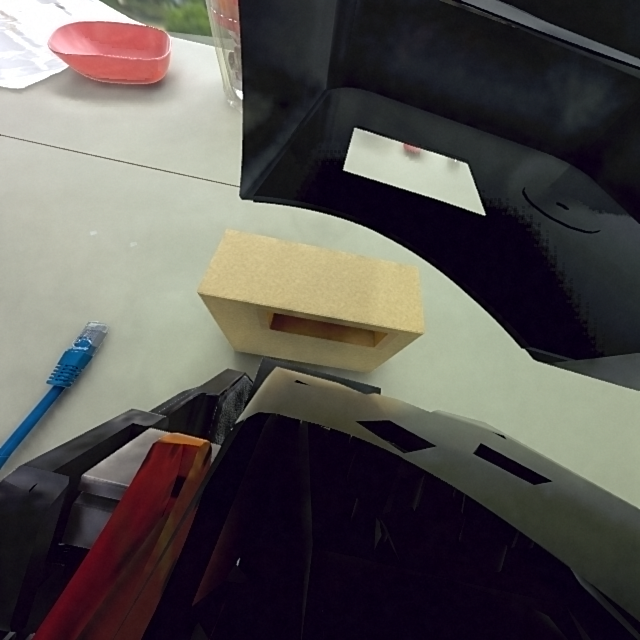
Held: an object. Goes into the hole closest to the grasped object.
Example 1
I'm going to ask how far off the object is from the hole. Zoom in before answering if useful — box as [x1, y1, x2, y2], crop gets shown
[140, 230, 400, 490]
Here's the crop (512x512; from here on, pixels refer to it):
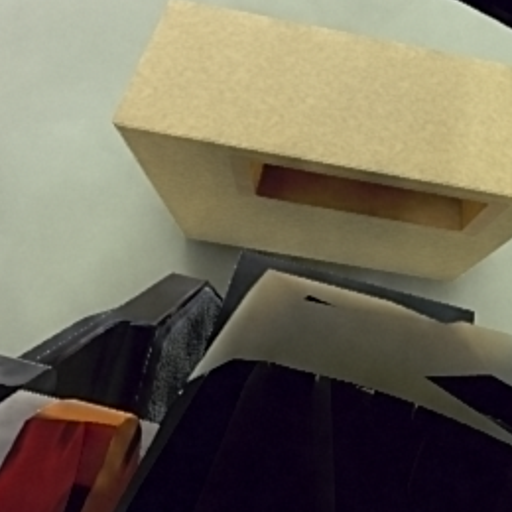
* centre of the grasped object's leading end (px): (353, 292)
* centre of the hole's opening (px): (365, 199)
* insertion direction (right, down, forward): [0.13, -0.87, 0.47]
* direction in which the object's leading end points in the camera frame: [0.20, -0.82, 0.54]
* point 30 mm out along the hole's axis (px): (349, 322)
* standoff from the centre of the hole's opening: 21.1 mm
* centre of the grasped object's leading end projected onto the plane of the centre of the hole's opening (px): (363, 214)
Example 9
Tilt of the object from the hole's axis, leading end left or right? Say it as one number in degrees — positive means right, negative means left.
4.3
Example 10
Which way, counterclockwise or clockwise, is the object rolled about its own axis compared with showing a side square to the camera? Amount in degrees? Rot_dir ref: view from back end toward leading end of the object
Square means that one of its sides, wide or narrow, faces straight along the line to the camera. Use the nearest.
clockwise, 6.8 deg
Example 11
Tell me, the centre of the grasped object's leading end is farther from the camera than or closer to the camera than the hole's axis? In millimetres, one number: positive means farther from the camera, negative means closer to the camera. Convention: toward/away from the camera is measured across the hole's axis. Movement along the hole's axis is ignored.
9.3
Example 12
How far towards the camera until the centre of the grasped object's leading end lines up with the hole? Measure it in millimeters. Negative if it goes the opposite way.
9.3
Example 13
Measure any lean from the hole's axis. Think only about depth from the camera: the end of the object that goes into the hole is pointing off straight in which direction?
Away from the camera
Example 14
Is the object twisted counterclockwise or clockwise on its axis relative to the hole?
clockwise
